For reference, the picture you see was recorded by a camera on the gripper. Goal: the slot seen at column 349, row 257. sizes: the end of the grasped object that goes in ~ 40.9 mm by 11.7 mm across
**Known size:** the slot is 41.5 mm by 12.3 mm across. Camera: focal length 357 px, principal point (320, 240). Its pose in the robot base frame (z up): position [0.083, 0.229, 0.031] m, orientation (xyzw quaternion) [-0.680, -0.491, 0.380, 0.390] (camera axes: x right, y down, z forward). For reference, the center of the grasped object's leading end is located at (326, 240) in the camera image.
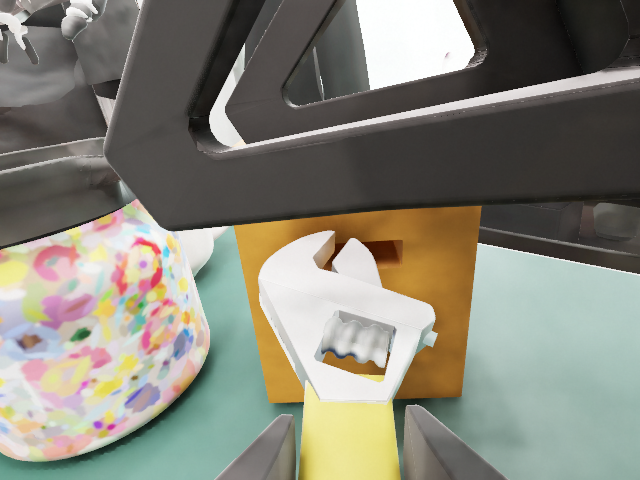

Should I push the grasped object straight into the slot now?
Not yet. Swing the grasped object's back end 13° toward the viewer, pivoting on its leading end. Turn it 6° anticlockwise, as seen from its back end. Move the grasped object 8.3 mm to the right and 9.4 mm away from the viewer. Then slide it straight in.
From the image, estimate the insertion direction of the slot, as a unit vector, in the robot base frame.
[-0.96, 0.27, 0.00]
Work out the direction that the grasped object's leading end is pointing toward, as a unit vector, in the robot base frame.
[-0.93, 0.29, 0.23]
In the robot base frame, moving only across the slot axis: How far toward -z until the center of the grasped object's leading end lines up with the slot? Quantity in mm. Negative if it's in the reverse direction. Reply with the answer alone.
+10.2
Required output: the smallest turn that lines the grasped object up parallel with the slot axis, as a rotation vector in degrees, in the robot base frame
[-4, -13, 2]
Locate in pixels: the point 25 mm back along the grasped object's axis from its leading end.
(324, 289)
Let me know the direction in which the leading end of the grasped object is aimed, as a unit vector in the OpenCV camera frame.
[0.04, -0.61, 0.79]
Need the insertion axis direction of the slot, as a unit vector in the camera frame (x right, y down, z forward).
[0.04, -0.42, 0.91]
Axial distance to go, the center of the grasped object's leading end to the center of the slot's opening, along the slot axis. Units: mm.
4.7 mm
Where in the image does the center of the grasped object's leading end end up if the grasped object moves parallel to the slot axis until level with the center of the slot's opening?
(327, 235)
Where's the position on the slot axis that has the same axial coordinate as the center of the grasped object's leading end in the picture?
(349, 262)
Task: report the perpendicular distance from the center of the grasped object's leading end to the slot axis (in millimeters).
12.6 mm
